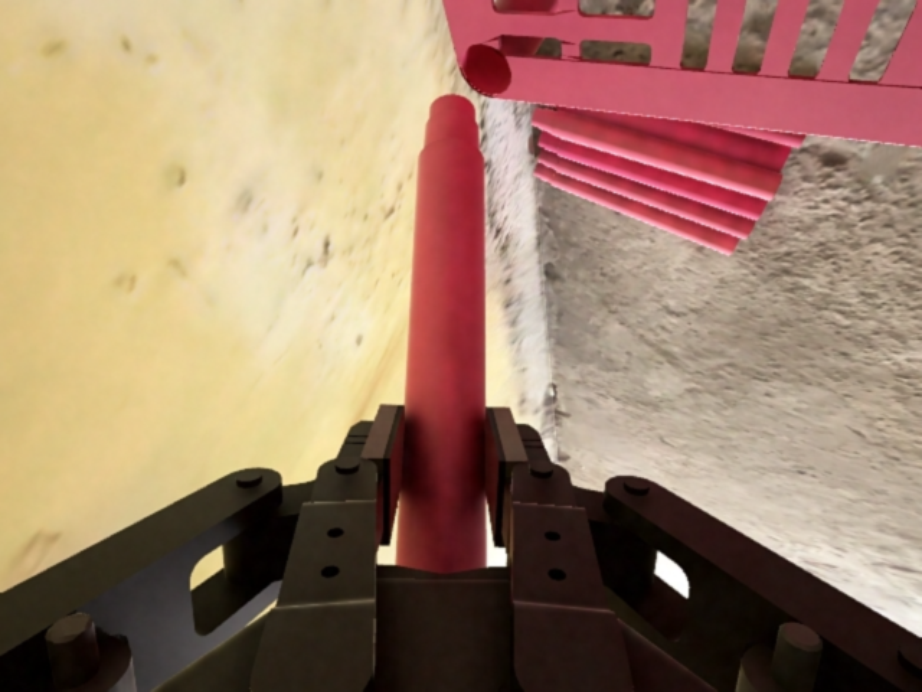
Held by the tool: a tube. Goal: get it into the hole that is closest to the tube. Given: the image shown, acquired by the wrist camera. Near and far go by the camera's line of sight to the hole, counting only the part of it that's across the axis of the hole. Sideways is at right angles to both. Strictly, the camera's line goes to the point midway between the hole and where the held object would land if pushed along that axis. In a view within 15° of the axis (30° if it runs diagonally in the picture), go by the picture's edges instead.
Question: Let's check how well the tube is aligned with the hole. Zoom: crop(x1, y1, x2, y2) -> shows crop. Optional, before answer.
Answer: crop(290, 0, 590, 300)
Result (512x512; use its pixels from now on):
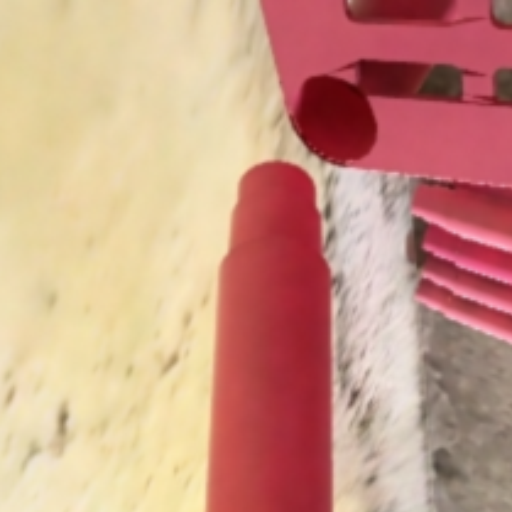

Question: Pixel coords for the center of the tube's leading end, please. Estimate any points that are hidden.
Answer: [276, 193]

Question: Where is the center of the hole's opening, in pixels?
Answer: [335, 119]

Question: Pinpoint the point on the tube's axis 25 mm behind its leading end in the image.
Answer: [274, 280]

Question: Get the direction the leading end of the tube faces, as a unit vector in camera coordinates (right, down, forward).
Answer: [0.01, -0.92, 0.39]

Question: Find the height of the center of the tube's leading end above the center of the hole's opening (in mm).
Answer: 21.2

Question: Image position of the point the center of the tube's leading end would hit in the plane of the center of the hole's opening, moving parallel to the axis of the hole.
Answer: [317, 133]

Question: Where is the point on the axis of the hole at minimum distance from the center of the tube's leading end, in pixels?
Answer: [294, 180]

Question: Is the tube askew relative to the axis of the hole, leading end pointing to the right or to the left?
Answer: Left

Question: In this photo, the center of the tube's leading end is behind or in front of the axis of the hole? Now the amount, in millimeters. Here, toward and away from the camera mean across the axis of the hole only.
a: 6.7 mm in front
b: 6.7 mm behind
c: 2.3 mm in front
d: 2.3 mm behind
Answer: b

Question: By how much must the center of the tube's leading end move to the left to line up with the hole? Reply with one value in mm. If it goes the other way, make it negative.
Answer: -1.5

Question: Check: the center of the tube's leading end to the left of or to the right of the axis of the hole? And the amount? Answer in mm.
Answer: 1.5 mm left
